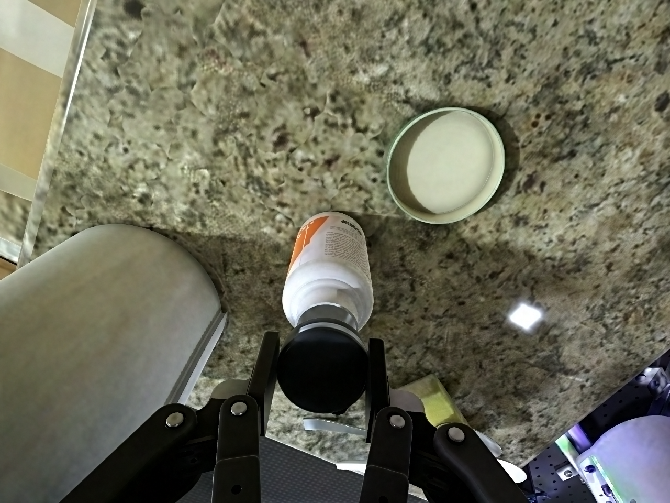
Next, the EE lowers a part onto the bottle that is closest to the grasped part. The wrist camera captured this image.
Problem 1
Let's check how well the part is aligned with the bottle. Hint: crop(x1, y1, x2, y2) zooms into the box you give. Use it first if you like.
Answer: crop(240, 270, 380, 410)
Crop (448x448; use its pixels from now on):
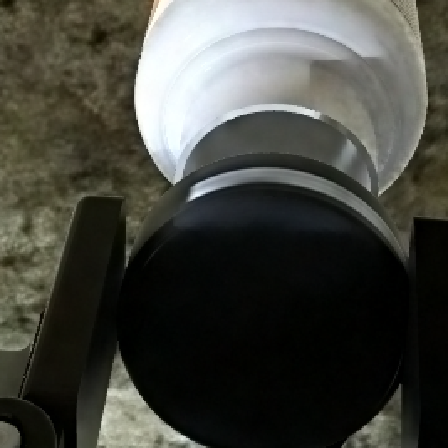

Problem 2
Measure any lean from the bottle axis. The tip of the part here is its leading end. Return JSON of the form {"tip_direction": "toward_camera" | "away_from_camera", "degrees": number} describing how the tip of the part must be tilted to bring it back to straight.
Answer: {"tip_direction": "toward_camera", "degrees": 12}

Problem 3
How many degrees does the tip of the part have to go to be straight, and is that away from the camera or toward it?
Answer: 12°, toward the camera

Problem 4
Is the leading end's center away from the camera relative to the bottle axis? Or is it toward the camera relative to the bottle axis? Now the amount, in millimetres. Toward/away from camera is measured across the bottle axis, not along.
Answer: away, 4 mm

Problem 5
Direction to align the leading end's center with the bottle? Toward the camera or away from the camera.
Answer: toward
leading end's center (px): (269, 280)
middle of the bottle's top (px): (276, 189)
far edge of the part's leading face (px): (261, 403)
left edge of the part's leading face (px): (128, 272)
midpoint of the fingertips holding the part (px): (269, 257)
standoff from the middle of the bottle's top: 16 mm
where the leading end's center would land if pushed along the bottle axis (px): (273, 208)
